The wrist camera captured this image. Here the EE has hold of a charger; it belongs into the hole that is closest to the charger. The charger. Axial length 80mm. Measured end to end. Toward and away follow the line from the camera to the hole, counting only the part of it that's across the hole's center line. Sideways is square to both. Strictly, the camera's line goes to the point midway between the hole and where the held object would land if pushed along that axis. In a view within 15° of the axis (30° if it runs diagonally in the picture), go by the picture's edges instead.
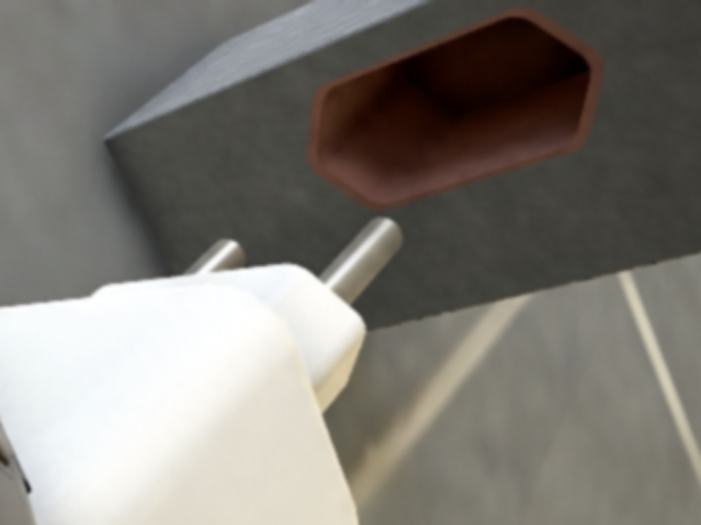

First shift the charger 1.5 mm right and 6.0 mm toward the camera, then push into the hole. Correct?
Yes. It's already straight, so go ahead.
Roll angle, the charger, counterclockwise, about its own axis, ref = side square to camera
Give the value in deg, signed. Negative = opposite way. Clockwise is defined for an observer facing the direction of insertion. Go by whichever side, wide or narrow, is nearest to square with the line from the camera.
-32
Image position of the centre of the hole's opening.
(443, 116)
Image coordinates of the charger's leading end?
(303, 245)
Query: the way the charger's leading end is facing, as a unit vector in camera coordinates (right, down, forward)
[0.54, -0.56, 0.62]
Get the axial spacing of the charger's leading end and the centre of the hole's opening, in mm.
24.2 mm
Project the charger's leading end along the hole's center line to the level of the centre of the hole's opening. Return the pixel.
(399, 143)
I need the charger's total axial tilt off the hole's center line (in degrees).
1°
